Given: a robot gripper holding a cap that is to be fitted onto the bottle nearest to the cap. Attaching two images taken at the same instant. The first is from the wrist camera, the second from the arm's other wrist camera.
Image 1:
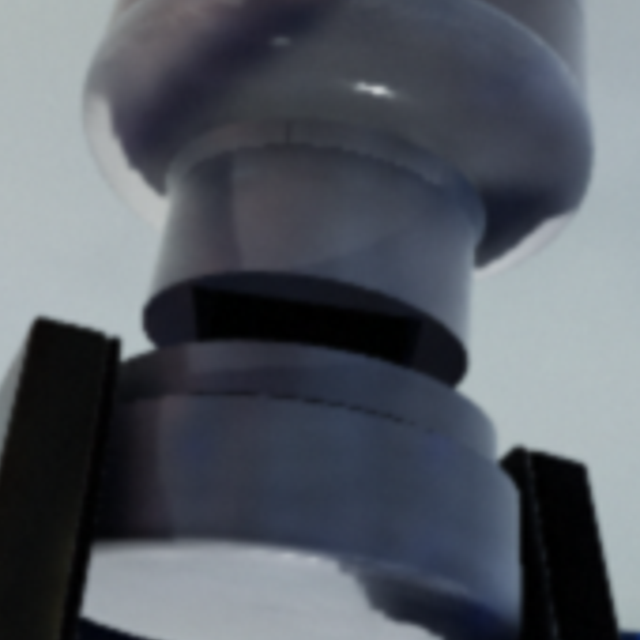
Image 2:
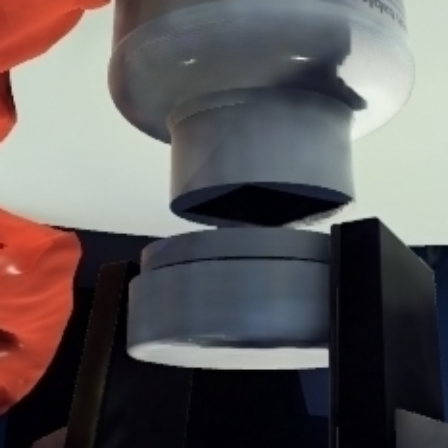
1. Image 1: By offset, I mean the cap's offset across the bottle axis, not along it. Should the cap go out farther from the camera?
Yes
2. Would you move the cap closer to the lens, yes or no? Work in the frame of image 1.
No
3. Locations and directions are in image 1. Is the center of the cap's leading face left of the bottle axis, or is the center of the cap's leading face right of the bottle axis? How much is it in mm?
0 mm
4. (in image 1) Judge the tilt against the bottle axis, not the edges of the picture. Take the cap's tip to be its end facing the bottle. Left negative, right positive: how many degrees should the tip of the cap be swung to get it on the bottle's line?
2°
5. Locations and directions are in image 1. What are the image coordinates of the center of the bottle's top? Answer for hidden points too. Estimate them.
(303, 348)
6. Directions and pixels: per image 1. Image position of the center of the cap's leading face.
(293, 427)
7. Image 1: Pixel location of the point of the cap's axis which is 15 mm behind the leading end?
(273, 609)
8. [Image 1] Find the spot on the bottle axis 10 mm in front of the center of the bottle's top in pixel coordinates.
(287, 452)
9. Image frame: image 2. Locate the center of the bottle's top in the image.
(262, 208)
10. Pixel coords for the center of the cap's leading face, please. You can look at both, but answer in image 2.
(251, 256)
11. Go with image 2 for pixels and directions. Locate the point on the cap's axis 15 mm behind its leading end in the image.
(254, 352)
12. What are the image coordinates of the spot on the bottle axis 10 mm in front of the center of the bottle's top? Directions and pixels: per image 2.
(263, 267)
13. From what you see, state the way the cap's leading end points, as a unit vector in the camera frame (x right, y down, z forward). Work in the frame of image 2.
[0.01, -0.89, 0.46]
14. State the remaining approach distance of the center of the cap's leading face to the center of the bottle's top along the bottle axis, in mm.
8 mm
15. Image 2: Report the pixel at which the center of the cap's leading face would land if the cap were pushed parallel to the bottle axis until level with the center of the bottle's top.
(250, 205)
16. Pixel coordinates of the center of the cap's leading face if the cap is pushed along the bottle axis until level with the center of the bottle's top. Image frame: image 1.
(306, 338)
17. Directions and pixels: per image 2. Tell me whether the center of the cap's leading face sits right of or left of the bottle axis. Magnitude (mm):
left, 2 mm
